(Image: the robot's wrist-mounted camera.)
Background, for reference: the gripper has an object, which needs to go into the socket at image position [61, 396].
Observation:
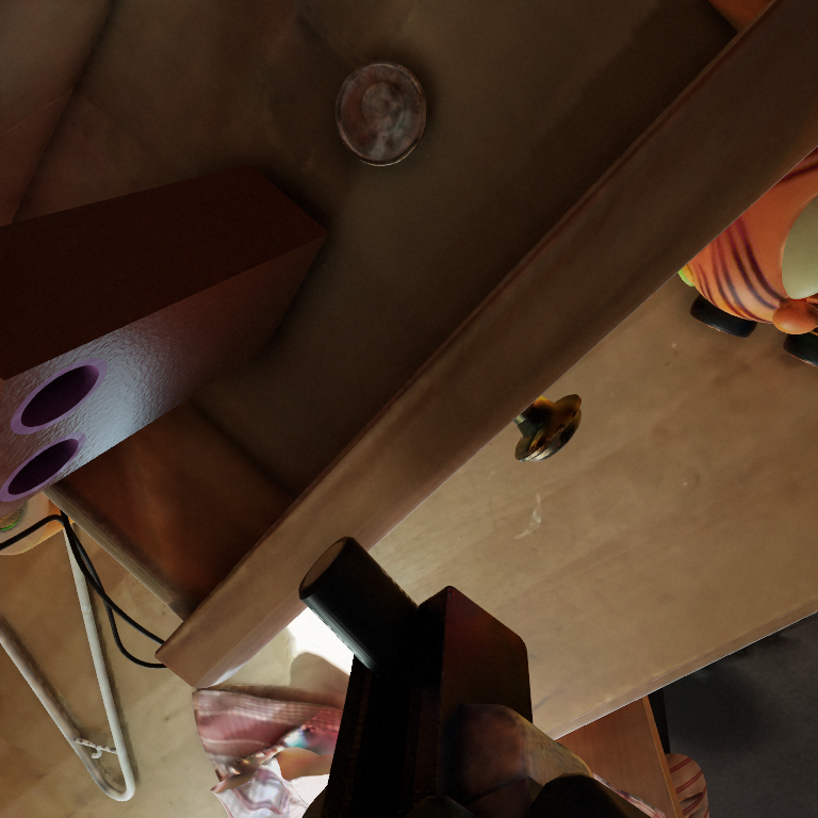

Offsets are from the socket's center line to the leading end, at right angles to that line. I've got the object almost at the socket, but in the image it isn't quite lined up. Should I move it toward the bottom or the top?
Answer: bottom
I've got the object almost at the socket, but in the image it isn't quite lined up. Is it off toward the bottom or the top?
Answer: top
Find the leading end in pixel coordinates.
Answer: (322, 562)
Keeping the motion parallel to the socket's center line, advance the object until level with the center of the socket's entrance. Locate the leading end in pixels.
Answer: (97, 361)
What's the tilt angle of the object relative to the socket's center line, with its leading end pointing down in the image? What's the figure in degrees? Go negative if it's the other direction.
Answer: -2
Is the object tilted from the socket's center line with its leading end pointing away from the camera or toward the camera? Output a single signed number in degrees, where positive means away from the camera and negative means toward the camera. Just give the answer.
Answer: -11
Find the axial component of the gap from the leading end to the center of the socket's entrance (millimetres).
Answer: 55 mm
